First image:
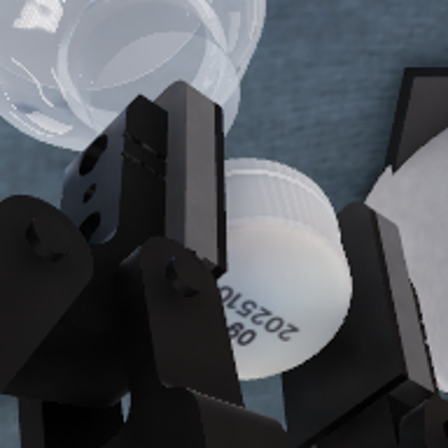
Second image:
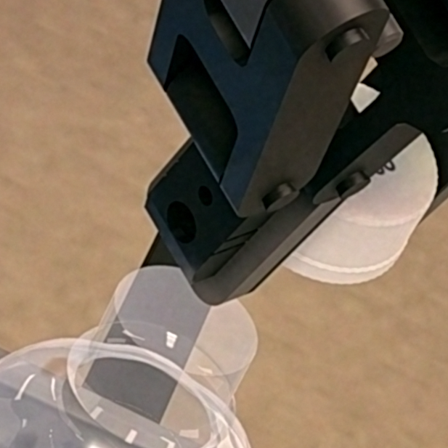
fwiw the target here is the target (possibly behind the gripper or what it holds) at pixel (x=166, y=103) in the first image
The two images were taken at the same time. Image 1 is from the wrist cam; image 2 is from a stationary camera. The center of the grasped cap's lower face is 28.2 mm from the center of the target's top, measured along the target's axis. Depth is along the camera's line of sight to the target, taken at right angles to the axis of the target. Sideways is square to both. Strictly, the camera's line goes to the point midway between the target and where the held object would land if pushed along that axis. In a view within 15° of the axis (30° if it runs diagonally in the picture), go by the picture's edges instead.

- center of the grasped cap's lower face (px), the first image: (237, 244)
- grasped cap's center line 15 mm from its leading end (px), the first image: (251, 306)
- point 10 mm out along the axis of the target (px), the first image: (182, 131)
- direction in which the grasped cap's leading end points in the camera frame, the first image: [-0.15, -0.58, 0.80]
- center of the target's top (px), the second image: (186, 319)
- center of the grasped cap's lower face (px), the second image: (315, 205)
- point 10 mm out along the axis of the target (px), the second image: (208, 276)
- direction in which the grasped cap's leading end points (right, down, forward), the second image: [-0.39, 0.54, 0.75]
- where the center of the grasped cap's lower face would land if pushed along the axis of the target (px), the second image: (248, 330)
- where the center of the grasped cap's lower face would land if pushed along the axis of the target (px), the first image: (188, 156)

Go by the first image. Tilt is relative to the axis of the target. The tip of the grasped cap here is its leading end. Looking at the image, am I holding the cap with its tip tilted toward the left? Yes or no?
No

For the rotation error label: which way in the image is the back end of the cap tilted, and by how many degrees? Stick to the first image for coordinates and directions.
Left, 9.1°

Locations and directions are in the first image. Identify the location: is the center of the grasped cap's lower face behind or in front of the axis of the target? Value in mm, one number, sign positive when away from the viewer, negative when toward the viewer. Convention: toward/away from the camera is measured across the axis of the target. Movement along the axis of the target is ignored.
11

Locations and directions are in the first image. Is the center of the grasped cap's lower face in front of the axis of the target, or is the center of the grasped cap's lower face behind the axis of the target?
behind
